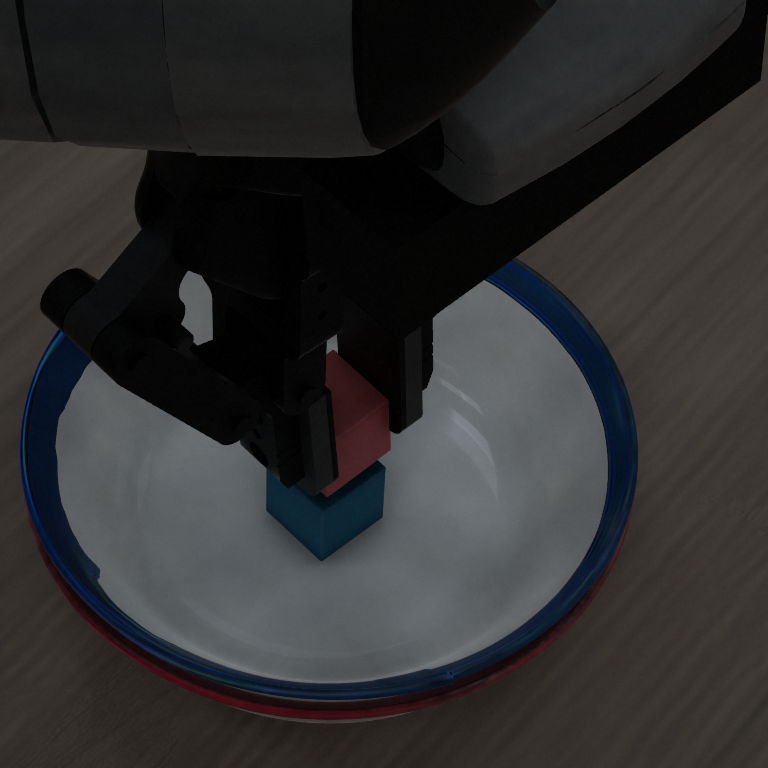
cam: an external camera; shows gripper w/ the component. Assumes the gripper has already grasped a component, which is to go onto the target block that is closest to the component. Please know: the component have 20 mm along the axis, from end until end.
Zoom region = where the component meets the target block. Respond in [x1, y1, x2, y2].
[180, 350, 400, 570]
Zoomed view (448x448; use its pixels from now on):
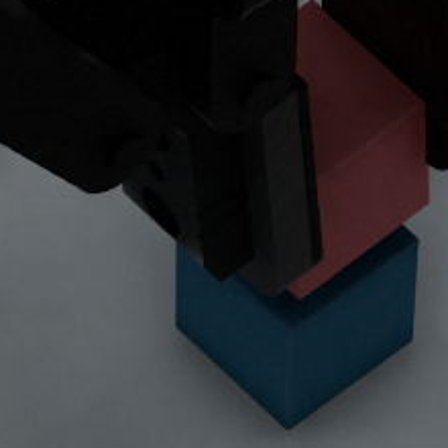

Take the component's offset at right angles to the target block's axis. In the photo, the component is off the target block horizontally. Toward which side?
The right side

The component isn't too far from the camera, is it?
Yes, it is.

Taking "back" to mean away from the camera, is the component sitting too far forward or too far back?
too far back

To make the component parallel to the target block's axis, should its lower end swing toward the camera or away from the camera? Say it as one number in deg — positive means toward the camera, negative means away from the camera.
2
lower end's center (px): [308, 201]
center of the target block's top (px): [297, 231]
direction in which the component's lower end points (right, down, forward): [0.02, 0.60, 0.80]
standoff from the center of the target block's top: 3 mm
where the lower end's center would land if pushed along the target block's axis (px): [308, 216]
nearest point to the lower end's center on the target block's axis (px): [297, 215]
